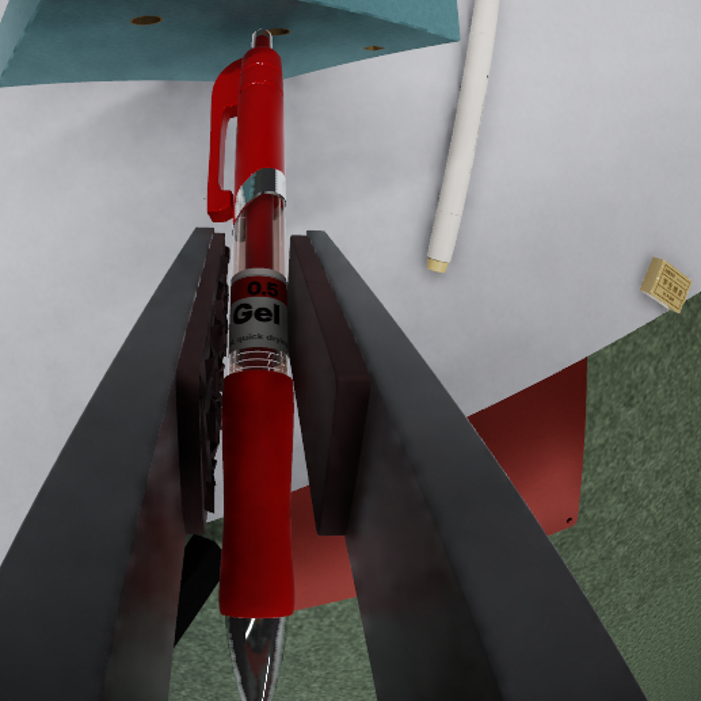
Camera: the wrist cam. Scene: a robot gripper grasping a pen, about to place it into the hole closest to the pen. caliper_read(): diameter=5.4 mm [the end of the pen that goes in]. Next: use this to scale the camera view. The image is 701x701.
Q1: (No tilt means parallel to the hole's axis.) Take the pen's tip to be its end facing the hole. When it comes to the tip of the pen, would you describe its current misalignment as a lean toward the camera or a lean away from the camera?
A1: Away
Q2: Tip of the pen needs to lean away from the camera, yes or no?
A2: No
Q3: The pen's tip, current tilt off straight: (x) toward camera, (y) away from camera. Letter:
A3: y
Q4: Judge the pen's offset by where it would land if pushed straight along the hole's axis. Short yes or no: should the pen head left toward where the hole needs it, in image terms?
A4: No
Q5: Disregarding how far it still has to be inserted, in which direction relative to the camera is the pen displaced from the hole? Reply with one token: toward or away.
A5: toward
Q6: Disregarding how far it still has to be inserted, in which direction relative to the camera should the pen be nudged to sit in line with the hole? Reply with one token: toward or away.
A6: away
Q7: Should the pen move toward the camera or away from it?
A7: away
